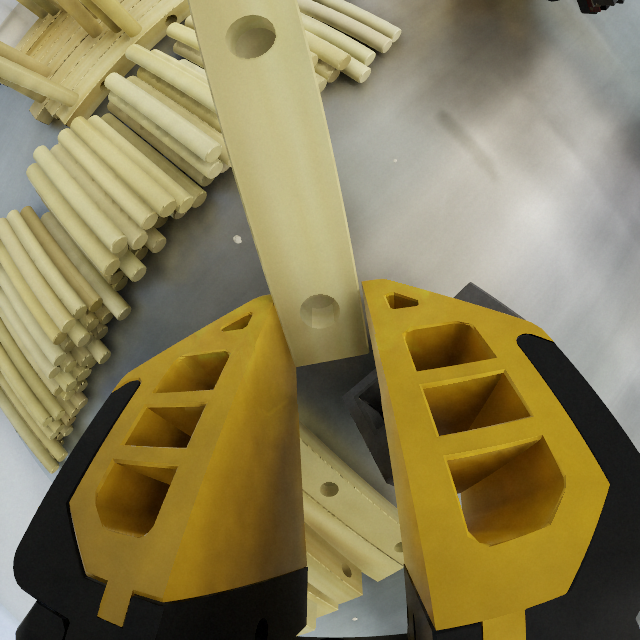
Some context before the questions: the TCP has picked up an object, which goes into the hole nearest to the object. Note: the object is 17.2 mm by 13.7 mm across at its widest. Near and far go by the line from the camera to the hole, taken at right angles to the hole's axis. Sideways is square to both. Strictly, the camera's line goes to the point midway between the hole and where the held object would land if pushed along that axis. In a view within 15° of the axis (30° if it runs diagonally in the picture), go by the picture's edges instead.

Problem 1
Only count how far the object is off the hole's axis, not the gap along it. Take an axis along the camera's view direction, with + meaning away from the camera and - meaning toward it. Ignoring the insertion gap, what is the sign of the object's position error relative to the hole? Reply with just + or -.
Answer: +
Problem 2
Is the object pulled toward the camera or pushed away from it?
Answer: pushed
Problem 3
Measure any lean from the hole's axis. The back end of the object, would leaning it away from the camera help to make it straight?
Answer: Yes
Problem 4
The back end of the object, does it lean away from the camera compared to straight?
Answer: No
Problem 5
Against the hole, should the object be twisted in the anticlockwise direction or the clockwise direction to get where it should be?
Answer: anticlockwise
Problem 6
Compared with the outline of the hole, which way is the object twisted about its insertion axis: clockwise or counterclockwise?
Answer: It's twisted clockwise.
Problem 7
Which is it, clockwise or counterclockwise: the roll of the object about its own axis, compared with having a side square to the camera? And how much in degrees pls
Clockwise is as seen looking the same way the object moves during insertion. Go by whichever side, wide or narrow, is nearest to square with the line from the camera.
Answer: Clockwise, 5°
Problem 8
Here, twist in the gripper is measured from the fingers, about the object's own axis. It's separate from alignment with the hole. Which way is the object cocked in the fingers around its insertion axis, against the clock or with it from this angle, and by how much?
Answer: Against the clock, 4°
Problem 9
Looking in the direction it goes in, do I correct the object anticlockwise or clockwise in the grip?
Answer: clockwise
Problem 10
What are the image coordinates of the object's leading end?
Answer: (330, 343)
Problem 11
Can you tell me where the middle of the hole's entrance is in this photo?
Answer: (390, 393)
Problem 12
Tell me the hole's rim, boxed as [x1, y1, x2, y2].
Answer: [358, 358, 426, 430]
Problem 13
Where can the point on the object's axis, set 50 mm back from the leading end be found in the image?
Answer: (276, 126)
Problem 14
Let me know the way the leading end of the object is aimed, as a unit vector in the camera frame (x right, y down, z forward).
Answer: [0.21, 0.81, 0.54]
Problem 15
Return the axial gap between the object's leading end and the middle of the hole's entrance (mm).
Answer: 29.0 mm
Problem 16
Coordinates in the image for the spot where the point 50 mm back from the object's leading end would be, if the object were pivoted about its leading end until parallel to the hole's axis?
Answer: (162, 195)
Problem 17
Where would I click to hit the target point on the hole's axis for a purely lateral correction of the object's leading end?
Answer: (332, 343)
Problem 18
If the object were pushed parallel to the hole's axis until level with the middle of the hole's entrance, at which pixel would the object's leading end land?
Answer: (388, 393)
